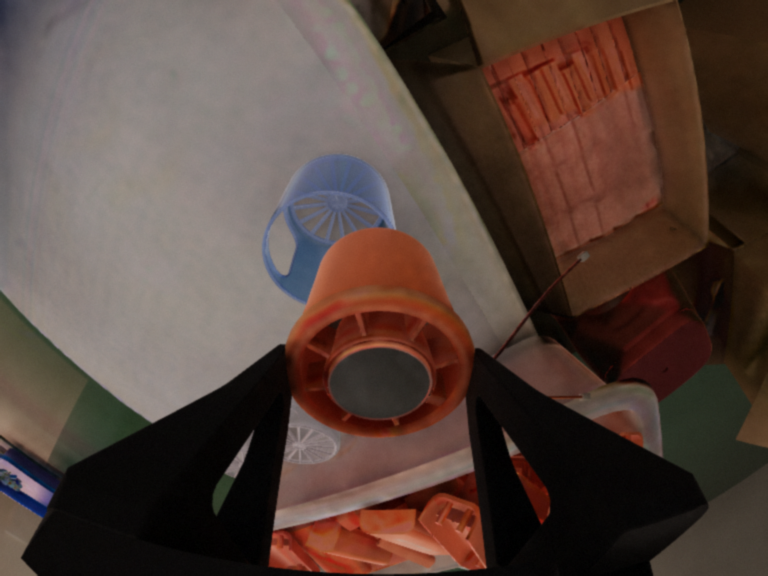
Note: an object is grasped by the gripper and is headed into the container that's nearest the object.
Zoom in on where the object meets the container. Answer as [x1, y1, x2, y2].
[210, 70, 570, 430]
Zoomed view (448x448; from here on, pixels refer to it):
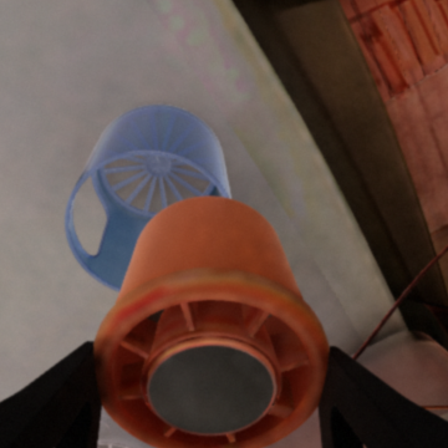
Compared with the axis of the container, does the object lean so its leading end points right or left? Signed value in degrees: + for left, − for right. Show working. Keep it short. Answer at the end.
Leading end at (208, 265)
50 mm back along its center line: (210, 367)
If it were straight, that would be at (215, 381)
The difference has a component of 5.5 px left
At about 4.05 px/mm, that's 5.5 / 4.05 = 1.4 mm
Its back end leans asin(1.4 / 50) = 2° that way, so its leading end points right
Final answer: -2
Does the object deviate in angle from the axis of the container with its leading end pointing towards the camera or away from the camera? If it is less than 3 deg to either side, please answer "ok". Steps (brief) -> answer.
Leading end at (208, 265)
50 mm back along its center line: (210, 367)
If it were straight, that would be at (215, 381)
The difference has a component of 13.1 px towards the camera
At about 2.7 px/mm, that's 13.1 / 2.7 = 4.9 mm
Its back end leans asin(4.9 / 50) = 6° that way, so its leading end points away from the camera
Final answer: away
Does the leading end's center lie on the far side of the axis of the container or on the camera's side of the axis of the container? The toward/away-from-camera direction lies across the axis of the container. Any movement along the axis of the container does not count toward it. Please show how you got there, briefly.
Leading end at (208, 265), container at (149, 231)
Gap along the axis ≈ 4.4 mm
Pushed straight in, it lands at (208, 257)
Its miss has a component of 25.0 px away from the camera
Scale that way ≈ 2.55 px/mm
Offset = 25.0 / 2.55 = 9.8 mm
Final answer: far side
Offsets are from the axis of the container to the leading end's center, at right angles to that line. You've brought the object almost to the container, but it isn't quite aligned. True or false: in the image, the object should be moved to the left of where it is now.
True
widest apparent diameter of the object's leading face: 150 px
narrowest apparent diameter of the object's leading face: 130 px
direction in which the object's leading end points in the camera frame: [-0.02, -0.51, 0.86]
